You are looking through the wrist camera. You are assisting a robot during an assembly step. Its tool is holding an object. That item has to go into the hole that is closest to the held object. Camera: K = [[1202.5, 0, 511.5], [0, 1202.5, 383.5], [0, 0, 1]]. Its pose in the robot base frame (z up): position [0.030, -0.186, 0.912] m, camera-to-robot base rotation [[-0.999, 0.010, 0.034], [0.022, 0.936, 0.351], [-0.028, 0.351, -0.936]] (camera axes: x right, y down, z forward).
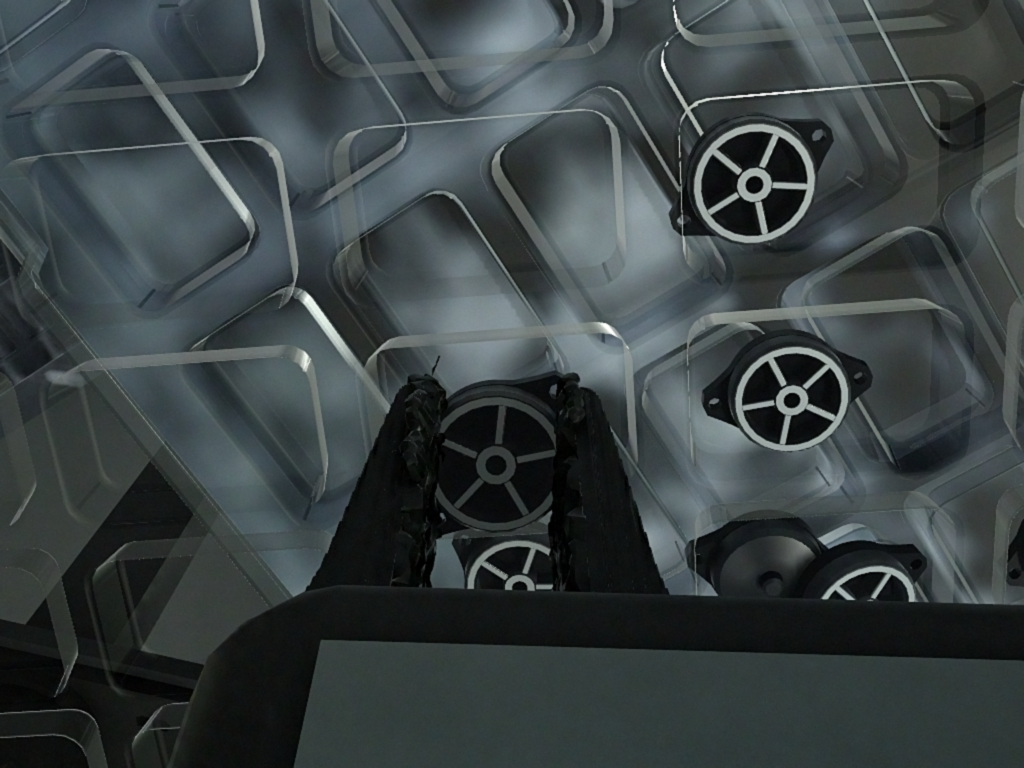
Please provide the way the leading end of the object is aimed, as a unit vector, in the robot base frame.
[0.01, 0.14, -0.99]
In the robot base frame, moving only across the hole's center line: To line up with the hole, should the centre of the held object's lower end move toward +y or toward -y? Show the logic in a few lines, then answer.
Move to the right ≈ 0.1 mm, along [-0.99, 0.11, 0.00]
Move further from the camera ≈ 7.6 mm, along [0.11, 0.99, 0.00]
y: 0.1 × 0.11 + 7.6 × 0.99 = 7.5 mm
Answer: +y
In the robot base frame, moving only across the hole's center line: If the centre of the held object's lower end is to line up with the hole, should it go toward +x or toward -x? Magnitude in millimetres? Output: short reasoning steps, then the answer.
Move to the right ≈ 0.1 mm, along [-0.99, 0.11, 0.00]
Move further from the camera ≈ 7.6 mm, along [0.11, 0.99, 0.00]
x: 0.1 × -0.99 + 7.6 × 0.11 = 0.7 mm
Answer: 0.7 mm +x
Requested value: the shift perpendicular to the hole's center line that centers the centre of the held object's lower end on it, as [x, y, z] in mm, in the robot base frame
[0.7, 7.6, 0.0]
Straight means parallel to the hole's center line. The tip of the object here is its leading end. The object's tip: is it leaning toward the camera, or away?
away
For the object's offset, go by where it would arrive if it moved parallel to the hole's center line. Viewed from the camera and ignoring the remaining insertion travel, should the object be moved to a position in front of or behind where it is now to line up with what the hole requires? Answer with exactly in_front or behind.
behind
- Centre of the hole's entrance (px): (501, 422)
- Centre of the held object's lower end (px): (497, 450)
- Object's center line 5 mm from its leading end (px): (496, 461)
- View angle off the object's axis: 16°
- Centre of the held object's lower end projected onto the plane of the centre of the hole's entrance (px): (504, 376)
